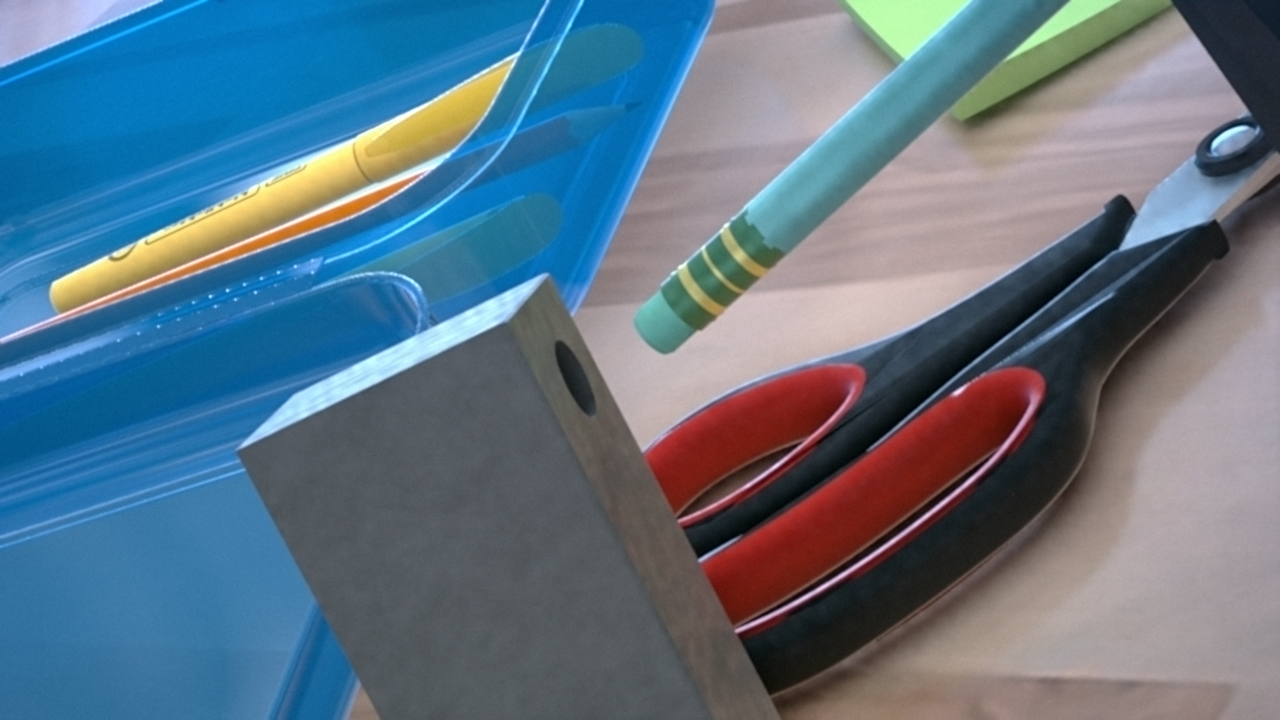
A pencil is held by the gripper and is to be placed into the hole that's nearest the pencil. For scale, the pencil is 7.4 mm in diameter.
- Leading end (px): [649, 337]
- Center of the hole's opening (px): [575, 378]
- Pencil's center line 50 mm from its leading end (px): [965, 51]
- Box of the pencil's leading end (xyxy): [629, 316, 669, 358]
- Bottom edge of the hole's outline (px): [594, 417]
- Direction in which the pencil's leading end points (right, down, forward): [-0.70, 0.63, 0.34]
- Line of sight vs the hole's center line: 74.6°
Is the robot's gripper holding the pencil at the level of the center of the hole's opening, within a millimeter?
No
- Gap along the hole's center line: 9.5 mm
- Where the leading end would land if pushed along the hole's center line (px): [578, 371]
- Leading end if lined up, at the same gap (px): [647, 344]
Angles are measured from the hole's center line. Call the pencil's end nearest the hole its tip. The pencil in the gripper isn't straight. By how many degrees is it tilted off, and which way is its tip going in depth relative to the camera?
6.5°, tip away from the camera
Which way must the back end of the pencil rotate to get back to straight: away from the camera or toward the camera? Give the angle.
Away from the camera, 6.5°
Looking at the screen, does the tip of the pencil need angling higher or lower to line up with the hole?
Higher
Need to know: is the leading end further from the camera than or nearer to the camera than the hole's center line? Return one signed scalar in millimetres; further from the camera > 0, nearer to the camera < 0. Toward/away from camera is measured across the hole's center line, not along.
2.4
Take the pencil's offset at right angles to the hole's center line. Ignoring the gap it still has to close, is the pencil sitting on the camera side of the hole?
No
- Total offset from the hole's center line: 2.5 mm
